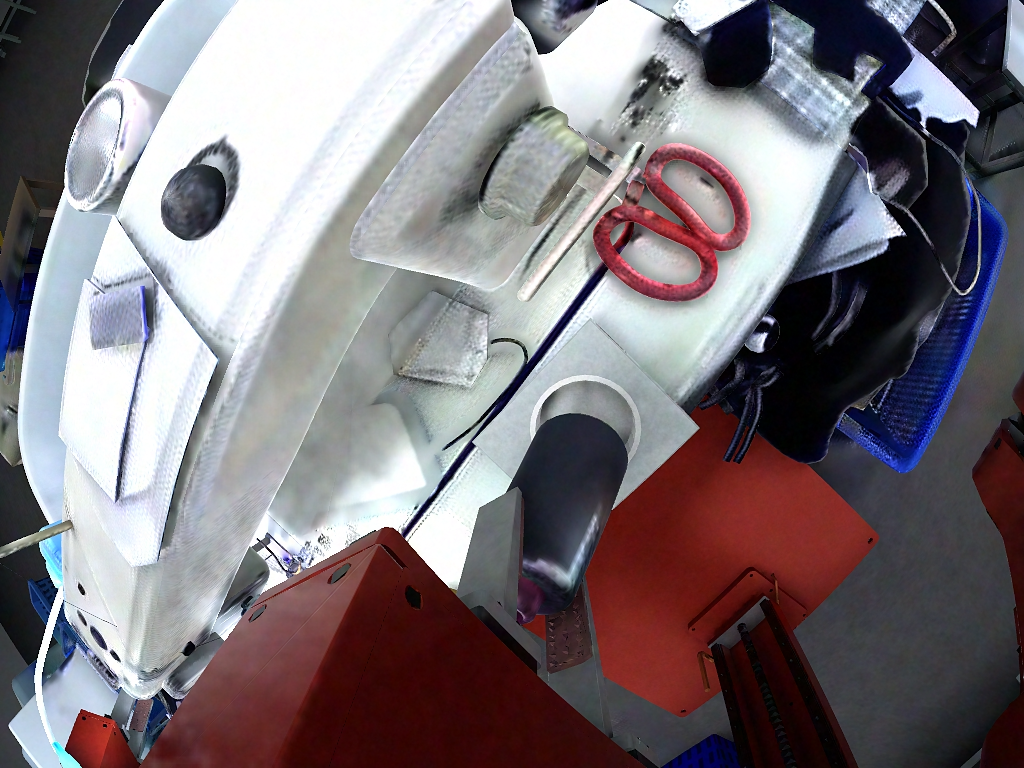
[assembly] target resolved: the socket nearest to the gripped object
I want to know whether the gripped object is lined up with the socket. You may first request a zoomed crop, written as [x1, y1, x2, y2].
[420, 320, 770, 670]
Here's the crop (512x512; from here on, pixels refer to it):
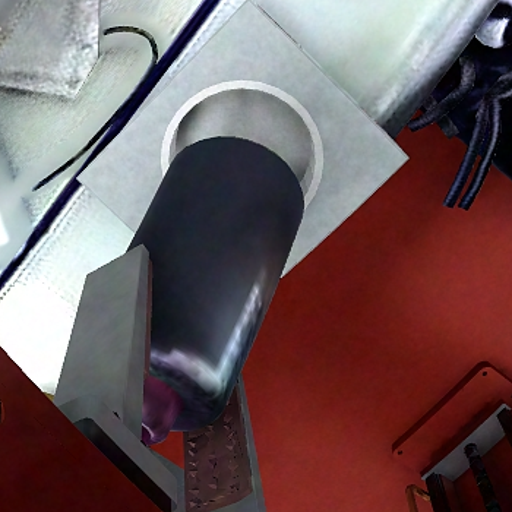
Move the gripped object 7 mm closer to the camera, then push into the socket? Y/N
No. Tilt the gripped object's tail end 11.3° right and 24.3° closer to the camera, pivoting on its leading end. Then make that move, and guide it straight in.
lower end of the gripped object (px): (236, 190)
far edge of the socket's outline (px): (234, 230)
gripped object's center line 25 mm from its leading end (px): (218, 234)
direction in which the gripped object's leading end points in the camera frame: [0.38, -0.52, 0.77]
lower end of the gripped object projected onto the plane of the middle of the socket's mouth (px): (238, 176)
